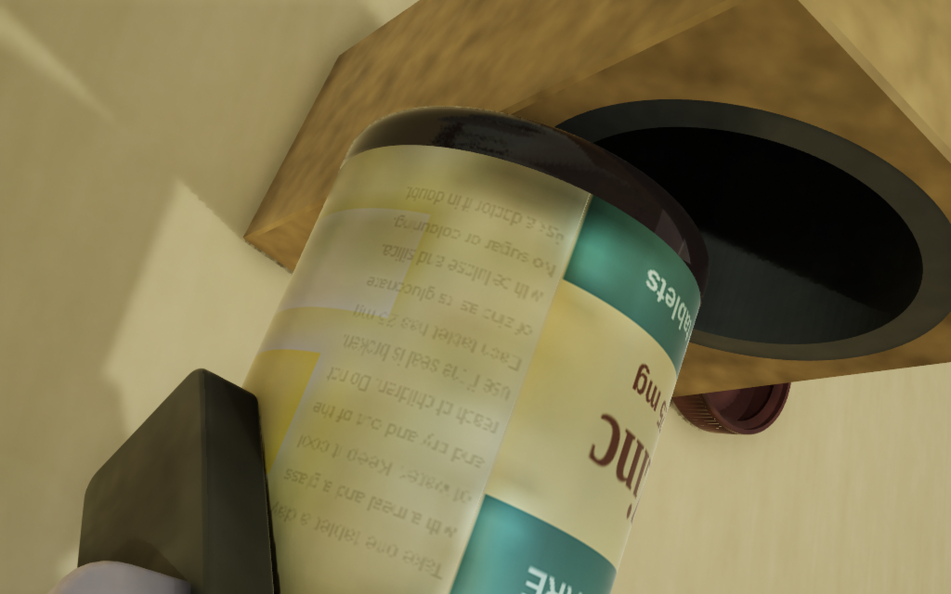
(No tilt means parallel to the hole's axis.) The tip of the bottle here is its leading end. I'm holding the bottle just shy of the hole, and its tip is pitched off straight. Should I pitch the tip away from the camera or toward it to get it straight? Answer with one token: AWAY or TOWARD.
AWAY

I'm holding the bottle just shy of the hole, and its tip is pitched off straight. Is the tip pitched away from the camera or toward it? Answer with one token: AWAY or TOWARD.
TOWARD

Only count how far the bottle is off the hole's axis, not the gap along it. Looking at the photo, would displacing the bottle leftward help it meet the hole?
No

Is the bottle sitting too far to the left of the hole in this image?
Yes

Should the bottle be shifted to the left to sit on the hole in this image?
No

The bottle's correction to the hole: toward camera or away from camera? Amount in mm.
Away from camera, 4.6 mm.

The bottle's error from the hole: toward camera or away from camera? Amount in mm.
Toward camera, 4.6 mm.
